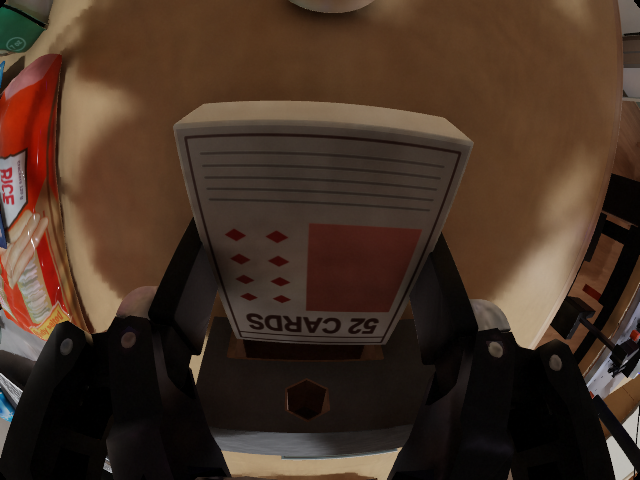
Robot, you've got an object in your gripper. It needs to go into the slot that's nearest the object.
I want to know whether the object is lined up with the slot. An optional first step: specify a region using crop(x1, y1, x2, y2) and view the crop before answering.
crop(130, 90, 520, 480)
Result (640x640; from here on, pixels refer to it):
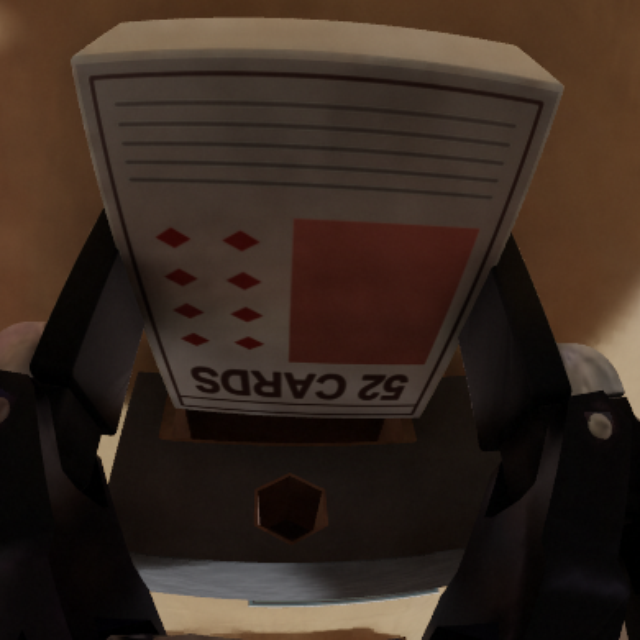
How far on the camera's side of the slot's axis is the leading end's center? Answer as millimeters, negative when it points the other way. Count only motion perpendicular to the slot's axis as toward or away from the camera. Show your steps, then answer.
Leading end at (298, 388), slot at (288, 415)
Gap along the axis ≈ 13.1 mm
Pushed straight in, it lands at (296, 415)
Its miss has a component of 0.6 px away from the camera
Scale that way ≈ 2.75 px/mm
Offset = 0.6 / 2.75 = 0.2 mm
Final answer: -0.2
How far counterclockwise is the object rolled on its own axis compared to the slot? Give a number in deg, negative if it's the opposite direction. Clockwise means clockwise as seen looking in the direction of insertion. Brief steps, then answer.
Across its leading end, its midline runs from (179, 380) to (416, 389)
Matched to the slot, that would run from (178, 385) to (415, 384)
So it's rolled about 3° clockwise
Final answer: -3
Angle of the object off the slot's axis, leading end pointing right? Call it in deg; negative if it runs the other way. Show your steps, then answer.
Leading end at (298, 388)
50 mm back along its center line: (307, 251)
If it were straight, that would be at (312, 227)
The difference has a component of 3.4 px left
At about 5.23 px/mm, that's 3.4 / 5.23 = 0.7 mm
Its rear end leans asin(0.7 / 50) = 1° that way, so its leading end points right
Final answer: 1
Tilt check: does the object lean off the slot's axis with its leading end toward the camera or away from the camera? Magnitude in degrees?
away, 9 degrees
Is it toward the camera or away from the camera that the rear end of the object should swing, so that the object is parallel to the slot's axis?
away
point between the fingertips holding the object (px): (307, 235)
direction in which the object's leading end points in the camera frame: [-0.05, 0.74, 0.67]
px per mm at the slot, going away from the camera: 2.8
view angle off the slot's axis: 35 degrees
